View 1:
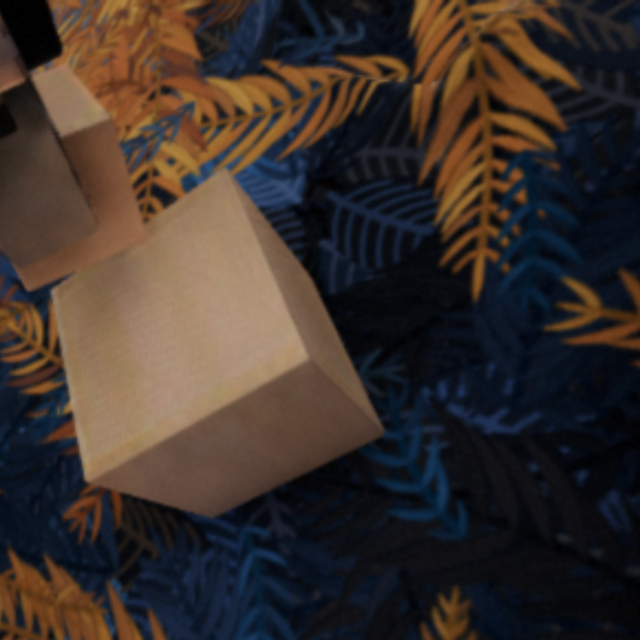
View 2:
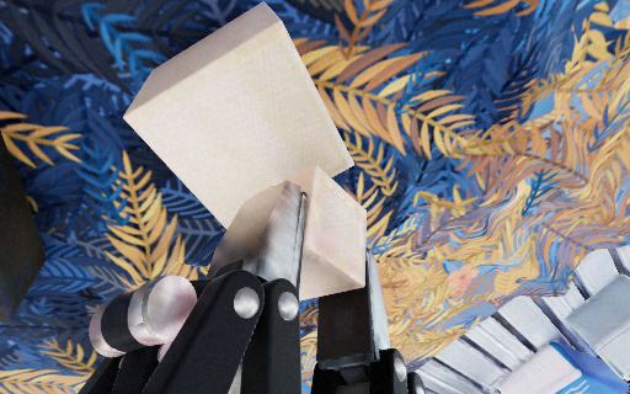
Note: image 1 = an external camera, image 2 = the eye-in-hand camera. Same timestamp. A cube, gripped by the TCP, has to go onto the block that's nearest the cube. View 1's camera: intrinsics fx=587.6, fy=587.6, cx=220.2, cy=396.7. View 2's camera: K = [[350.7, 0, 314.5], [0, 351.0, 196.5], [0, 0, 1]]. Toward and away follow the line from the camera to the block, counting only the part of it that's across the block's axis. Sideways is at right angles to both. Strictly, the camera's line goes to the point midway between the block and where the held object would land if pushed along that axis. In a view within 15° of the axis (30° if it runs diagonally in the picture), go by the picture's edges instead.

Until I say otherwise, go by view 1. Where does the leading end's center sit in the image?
[70, 233]
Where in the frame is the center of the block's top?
[157, 318]
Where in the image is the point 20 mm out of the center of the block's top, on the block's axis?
[102, 278]
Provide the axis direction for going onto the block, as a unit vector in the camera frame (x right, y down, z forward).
[0.49, 0.31, 0.81]
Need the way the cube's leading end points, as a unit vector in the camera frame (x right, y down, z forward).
[0.14, 0.59, 0.80]
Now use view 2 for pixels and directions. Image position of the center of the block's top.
[251, 144]
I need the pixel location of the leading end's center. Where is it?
[310, 202]
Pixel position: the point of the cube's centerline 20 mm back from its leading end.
[303, 250]
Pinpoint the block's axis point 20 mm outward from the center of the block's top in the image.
[255, 171]
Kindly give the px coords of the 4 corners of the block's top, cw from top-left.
[120, 117], [281, 18], [355, 165], [230, 234]
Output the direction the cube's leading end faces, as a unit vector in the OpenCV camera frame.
[0.11, -0.79, 0.61]
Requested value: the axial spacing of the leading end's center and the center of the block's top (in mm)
15.5 mm
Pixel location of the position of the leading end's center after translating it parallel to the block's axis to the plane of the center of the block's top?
[302, 180]
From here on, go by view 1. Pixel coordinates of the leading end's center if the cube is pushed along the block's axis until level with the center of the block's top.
[111, 264]
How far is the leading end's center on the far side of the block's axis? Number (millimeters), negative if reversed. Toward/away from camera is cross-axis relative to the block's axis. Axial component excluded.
25.1
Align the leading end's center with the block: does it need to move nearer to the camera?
yes
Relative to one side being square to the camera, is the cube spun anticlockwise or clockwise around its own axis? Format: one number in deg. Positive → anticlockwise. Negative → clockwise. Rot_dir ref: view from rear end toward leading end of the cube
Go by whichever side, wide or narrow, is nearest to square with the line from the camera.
4.3
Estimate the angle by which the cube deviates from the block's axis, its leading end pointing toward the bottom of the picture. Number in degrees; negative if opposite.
25.4
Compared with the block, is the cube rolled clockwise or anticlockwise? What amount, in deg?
anticlockwise, 13.7 deg
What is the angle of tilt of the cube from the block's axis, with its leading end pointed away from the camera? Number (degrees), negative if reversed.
4.4
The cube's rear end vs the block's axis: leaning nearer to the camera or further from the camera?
nearer
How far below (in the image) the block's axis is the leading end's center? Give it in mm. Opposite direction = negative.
-3.9
